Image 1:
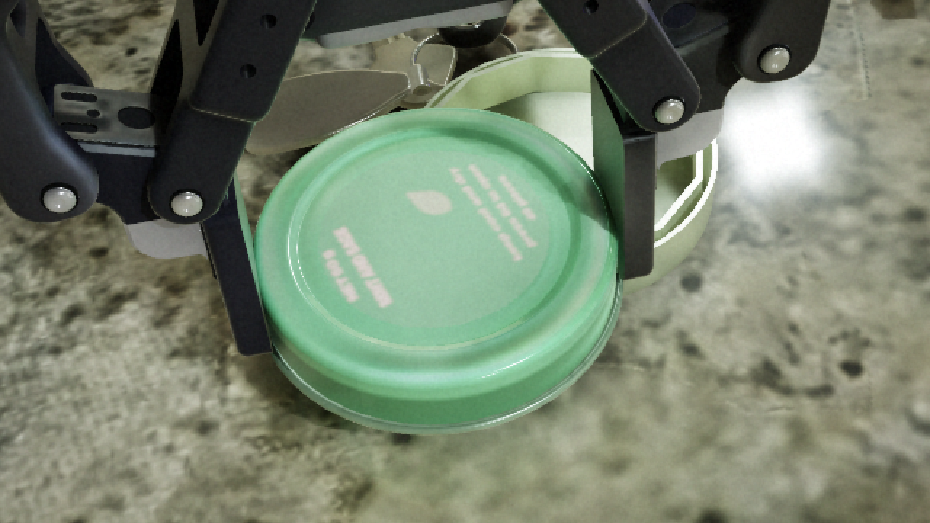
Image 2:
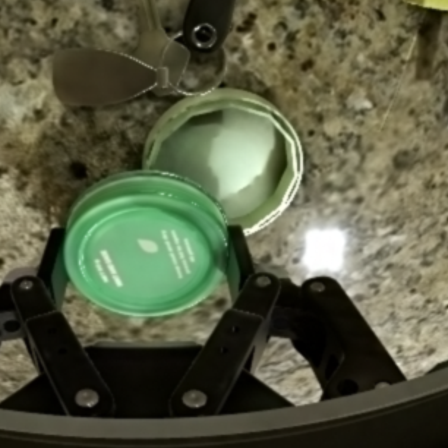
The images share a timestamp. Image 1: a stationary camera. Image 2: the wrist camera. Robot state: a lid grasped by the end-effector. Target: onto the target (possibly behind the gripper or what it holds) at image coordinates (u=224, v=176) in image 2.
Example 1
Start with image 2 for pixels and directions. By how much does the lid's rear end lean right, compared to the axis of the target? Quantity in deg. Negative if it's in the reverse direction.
1

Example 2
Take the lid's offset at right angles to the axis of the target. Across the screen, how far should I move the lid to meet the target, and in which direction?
35.5 mm to the right

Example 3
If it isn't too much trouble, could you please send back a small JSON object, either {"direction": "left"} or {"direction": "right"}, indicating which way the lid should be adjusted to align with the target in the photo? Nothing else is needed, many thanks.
{"direction": "right"}

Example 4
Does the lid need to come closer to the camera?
Yes.

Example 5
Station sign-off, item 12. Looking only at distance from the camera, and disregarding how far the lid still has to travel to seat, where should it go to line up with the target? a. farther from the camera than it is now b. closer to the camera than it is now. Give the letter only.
b
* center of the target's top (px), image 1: (559, 146)
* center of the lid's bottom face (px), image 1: (438, 279)
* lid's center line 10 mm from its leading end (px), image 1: (435, 246)
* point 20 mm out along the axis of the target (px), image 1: (558, 76)
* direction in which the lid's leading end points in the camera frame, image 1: [0.05, 0.63, 0.77]
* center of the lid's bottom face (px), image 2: (146, 241)
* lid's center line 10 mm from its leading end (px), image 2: (146, 255)
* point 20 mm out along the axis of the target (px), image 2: (232, 202)
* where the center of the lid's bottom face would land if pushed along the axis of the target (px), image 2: (146, 239)
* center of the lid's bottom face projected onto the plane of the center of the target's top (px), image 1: (439, 283)
